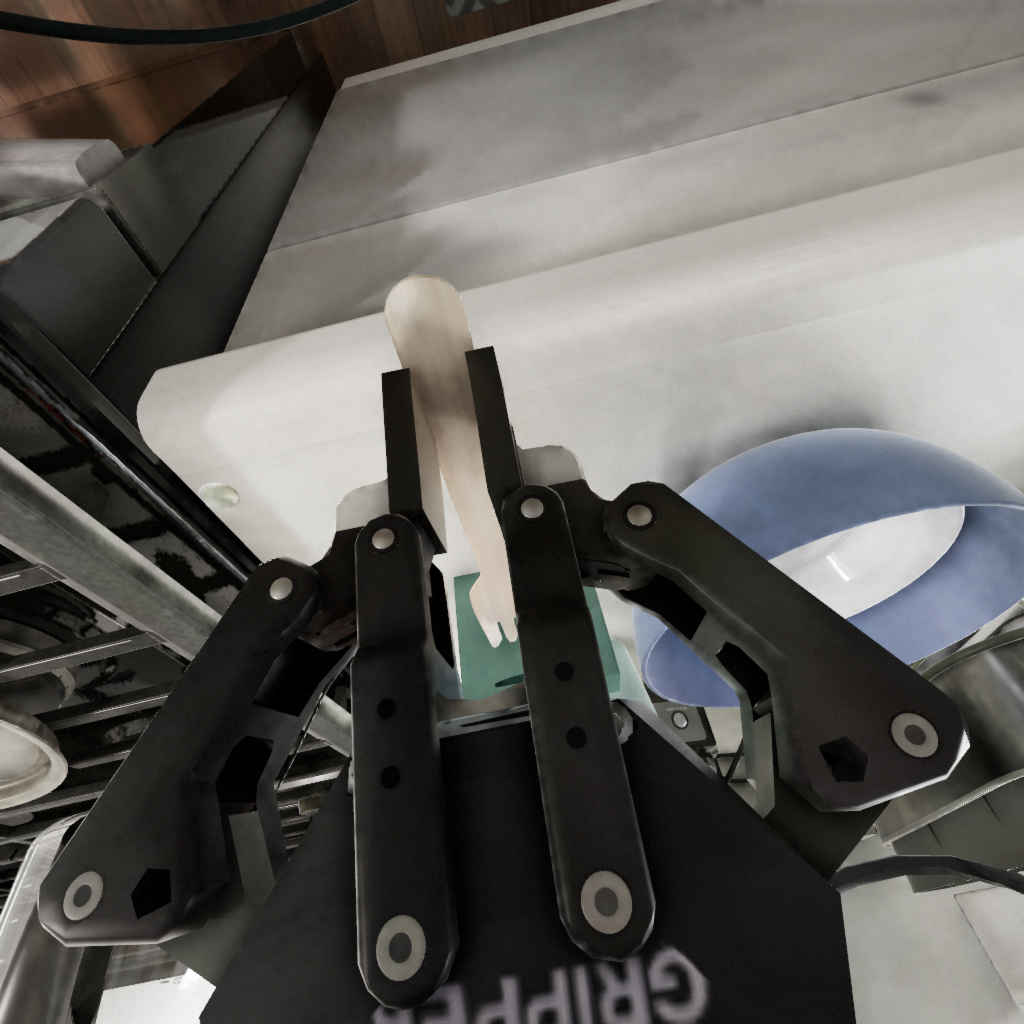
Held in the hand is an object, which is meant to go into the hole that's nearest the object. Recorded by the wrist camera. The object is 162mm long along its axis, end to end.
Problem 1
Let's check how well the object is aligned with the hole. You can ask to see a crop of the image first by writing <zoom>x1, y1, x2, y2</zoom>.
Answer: <zoom>390, 510, 630, 750</zoom>
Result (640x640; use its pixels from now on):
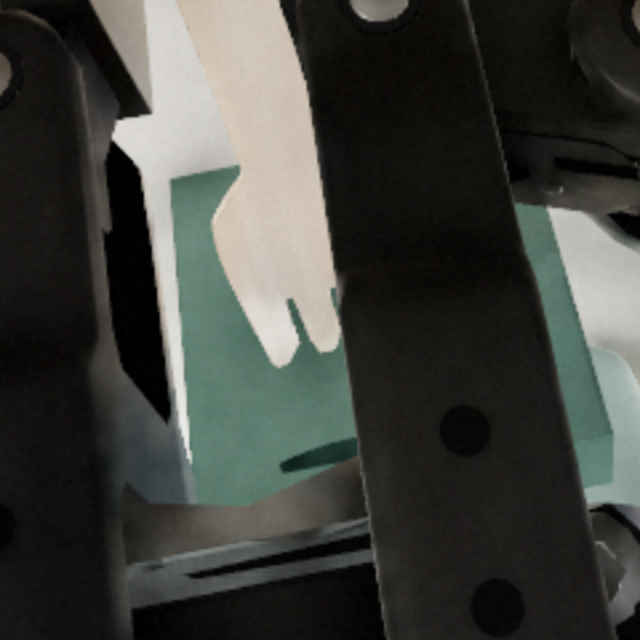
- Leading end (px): (349,346)
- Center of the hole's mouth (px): (359,447)
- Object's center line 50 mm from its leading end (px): (300,180)
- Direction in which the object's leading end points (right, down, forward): [0.15, 0.64, 0.75]
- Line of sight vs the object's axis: 27°
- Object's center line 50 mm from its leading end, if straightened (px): (300,179)
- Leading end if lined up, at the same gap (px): (346,406)
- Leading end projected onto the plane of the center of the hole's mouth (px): (361,389)
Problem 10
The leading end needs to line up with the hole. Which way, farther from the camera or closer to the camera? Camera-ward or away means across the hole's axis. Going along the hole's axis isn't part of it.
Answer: Closer
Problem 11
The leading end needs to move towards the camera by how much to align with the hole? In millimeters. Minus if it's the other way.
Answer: 10
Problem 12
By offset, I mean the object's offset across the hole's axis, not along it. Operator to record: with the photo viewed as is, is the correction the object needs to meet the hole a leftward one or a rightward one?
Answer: Leftward
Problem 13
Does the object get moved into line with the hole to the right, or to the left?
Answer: left
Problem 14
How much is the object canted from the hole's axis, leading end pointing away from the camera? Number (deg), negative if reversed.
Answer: 0
